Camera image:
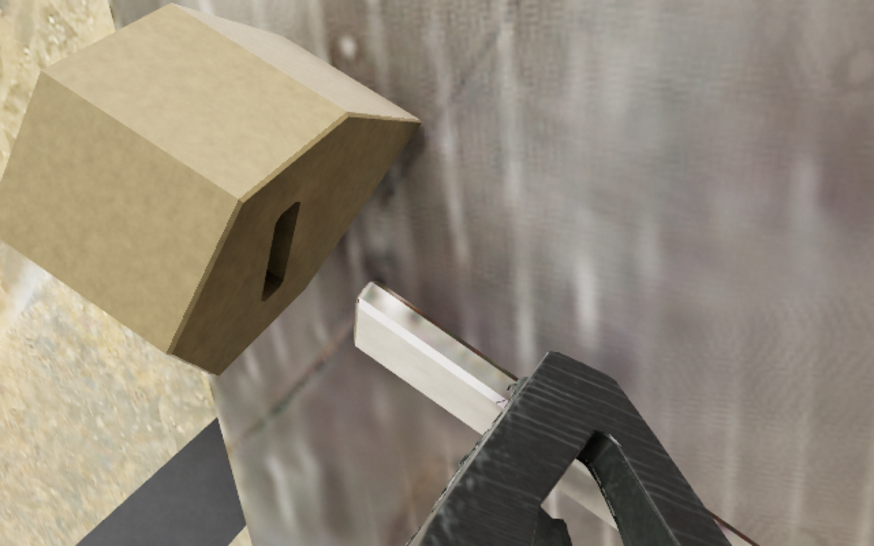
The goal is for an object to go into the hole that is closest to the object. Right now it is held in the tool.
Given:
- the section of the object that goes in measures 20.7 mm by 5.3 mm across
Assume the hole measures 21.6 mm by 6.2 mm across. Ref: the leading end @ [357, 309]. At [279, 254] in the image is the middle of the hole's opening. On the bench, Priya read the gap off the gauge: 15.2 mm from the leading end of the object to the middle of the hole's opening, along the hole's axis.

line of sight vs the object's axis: 84 degrees
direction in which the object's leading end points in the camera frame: [-0.83, -0.55, 0.06]
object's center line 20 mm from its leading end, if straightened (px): [466, 381]
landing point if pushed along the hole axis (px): [278, 257]
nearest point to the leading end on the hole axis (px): [359, 306]

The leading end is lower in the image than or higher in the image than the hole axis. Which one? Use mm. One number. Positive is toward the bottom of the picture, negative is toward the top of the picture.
1

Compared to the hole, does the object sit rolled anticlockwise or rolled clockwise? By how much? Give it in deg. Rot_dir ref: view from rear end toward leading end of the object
anticlockwise, 19 degrees

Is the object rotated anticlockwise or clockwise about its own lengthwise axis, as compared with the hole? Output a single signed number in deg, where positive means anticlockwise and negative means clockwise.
19

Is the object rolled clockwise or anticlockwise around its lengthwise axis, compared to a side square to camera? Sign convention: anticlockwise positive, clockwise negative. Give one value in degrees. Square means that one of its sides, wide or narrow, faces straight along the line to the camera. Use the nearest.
-17

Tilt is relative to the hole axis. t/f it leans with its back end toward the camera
false

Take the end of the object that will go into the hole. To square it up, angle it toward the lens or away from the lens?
Away from the lens
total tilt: 5 degrees
